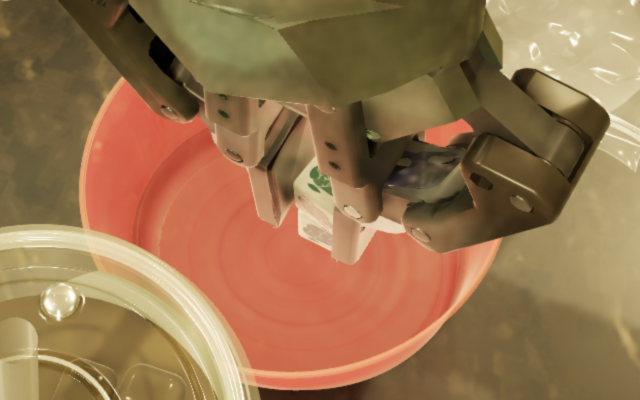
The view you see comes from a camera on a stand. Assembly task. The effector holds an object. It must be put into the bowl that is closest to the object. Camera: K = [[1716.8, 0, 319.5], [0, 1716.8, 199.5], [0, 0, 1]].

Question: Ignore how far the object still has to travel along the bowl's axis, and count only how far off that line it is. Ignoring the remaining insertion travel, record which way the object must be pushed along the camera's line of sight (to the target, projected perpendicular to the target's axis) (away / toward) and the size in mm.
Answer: Away, 11 mm
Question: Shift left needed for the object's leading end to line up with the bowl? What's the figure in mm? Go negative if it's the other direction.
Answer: 11
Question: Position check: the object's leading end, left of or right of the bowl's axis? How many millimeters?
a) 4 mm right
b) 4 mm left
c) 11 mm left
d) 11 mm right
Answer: d
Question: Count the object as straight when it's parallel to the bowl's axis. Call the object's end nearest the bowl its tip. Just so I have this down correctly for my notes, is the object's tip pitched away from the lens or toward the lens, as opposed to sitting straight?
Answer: Away
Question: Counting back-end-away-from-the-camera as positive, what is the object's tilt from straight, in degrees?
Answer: -5 degrees
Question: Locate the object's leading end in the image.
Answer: [335, 202]
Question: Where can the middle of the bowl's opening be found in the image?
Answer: [293, 176]
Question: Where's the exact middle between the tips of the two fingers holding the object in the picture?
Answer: [324, 212]
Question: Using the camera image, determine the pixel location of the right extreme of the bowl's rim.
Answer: [505, 170]
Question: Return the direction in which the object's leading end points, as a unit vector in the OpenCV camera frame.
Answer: [0.03, 0.41, 0.91]
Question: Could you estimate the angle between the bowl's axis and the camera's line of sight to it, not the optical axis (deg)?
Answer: 30°
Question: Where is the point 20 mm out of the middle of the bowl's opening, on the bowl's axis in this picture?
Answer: [291, 138]
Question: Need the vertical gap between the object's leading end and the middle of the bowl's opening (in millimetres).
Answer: 5 mm
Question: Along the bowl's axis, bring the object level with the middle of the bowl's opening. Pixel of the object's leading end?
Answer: [335, 210]
